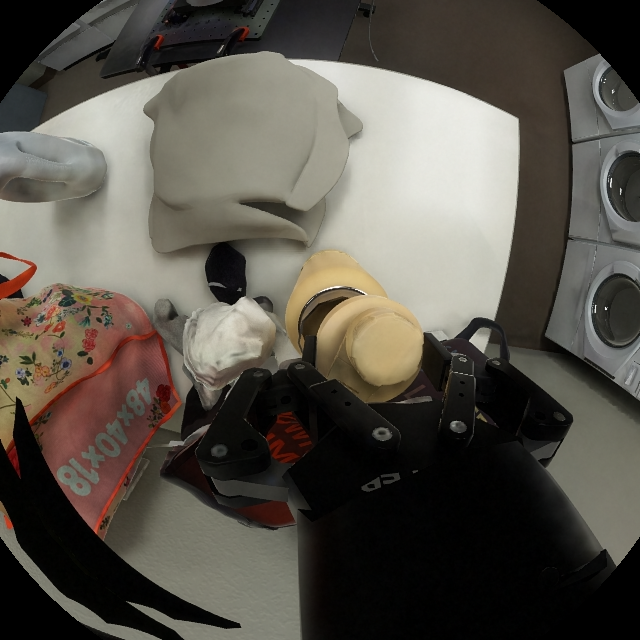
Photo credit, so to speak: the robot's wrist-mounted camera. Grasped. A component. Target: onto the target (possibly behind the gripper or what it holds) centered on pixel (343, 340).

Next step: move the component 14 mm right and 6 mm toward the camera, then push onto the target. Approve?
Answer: No. That move goes the wrong way. Swing the component's tail end 3.8 deg left and 8.0 deg away from the camera, pivoting on its leading end. Shift the component 14 mm left and 6 mm toward the camera. Then push it straight on.
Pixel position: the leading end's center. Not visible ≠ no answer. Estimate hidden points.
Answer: [366, 345]
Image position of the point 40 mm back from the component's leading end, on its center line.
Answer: [380, 366]
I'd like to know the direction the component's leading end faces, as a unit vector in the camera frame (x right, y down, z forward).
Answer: [-0.02, -0.18, 0.98]
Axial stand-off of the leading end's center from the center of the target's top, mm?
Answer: 6 mm
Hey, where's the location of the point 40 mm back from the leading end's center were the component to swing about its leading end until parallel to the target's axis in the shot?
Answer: [377, 376]
